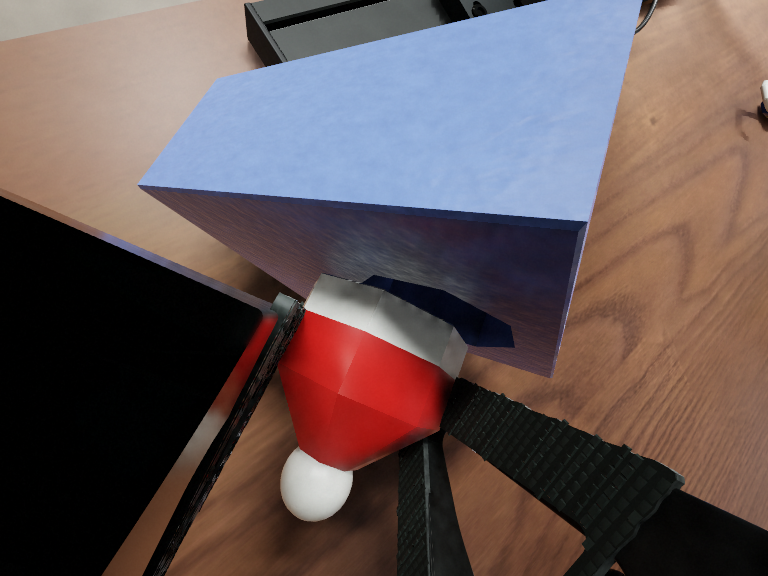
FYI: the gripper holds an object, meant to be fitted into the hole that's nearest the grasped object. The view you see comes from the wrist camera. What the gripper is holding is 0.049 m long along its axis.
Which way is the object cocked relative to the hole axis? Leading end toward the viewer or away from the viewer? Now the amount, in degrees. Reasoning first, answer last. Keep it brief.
If it were straight, the object would be seen about 78° from end-on
It's seen about 79° from end-on
Its rear end leans 79 - 78 = 1° away from the viewer, so its leading end points toward the viewer
=> 1° toward
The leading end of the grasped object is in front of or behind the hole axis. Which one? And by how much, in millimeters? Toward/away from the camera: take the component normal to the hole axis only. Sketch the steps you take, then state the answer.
Leading end at [388, 313], hole at [432, 315]
Gap along the axis ≈ 4.4 mm
Pushed straight in, it lands at [394, 298]
Its miss has a component of 2.5 px toward the viewer
Scale that way ≈ 0.97 px/mm
Offset = 2.5 / 0.97 = 2.6 mm
=> 2.6 mm in front
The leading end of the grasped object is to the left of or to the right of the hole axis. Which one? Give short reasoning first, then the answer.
Leading end at [388, 313], hole at [432, 315]
Gap along the axis ≈ 4.4 mm
Pushed straight in, it lands at [394, 298]
Its miss has a component of 41.5 px to the left
Scale that way ≈ 3.8 px/mm
Offset = 41.5 / 3.8 = 10.9 mm
=> Left
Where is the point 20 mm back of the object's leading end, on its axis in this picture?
[356, 387]
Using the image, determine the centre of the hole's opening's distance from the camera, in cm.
8.6 cm
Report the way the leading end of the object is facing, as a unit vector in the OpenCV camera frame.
[0.39, -0.88, 0.26]
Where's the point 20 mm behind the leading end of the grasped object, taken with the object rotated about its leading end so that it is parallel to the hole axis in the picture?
[357, 388]
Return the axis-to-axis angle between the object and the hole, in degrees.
1
